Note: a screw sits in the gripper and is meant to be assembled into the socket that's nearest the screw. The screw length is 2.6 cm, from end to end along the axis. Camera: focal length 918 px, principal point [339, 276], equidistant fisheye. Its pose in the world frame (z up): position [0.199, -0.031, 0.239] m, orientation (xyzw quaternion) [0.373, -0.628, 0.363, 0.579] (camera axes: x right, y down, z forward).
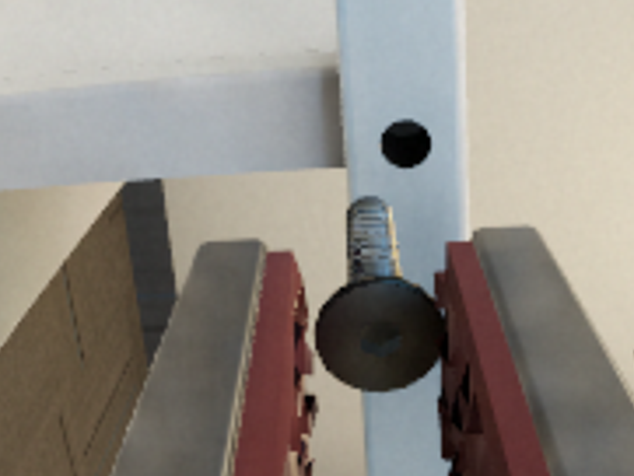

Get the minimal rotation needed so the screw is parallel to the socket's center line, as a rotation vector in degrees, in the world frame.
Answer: [-3, 0, 2]
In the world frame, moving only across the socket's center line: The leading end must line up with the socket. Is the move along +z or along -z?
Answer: +z
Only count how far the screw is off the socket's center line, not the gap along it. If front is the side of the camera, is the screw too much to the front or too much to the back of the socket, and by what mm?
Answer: Too much to the back, 0.7 mm.
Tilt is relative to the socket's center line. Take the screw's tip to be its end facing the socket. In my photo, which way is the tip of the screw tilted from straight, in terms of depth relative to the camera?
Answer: Away from the camera
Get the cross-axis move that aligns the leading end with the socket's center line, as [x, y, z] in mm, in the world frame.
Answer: [0.6, 0.0, 4.2]
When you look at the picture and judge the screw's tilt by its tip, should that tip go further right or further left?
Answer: The tip should go further right.
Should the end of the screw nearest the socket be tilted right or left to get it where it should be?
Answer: right
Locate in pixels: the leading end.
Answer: [368, 215]
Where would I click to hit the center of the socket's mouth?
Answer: [405, 144]
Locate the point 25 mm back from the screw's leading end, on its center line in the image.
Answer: [379, 333]
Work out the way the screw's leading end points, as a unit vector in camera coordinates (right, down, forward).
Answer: [-0.01, -0.43, 0.90]
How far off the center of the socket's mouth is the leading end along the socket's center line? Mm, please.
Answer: 20.5 mm
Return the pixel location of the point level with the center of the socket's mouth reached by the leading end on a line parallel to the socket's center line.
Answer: [372, 149]
